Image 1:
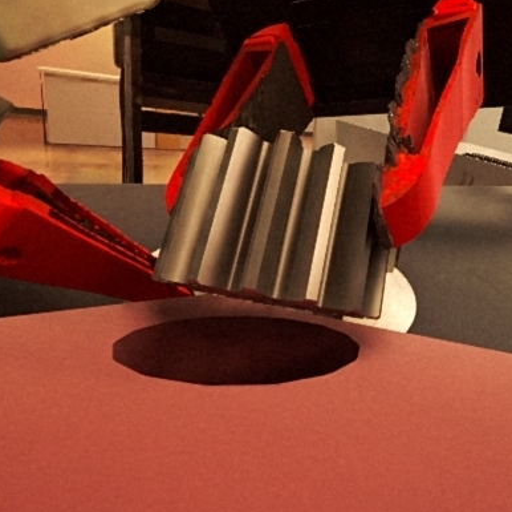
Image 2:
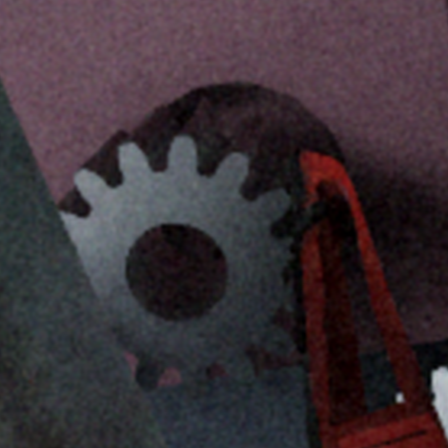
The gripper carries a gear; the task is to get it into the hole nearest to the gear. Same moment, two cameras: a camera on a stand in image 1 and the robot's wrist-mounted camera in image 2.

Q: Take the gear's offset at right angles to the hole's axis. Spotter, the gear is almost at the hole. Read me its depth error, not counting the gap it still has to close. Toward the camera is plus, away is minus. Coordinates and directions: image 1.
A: +2 mm
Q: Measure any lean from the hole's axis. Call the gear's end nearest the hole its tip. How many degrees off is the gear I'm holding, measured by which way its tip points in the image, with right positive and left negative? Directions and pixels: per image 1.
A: -8°
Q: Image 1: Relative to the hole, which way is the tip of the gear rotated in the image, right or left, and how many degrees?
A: Left, 8 degrees
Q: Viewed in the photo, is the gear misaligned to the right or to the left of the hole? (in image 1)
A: Right
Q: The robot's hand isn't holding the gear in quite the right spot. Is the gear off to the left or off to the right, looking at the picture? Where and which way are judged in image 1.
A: It's off to the right.
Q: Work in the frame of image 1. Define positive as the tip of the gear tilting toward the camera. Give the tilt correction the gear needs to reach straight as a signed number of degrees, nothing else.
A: -12
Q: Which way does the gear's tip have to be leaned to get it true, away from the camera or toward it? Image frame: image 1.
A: Away
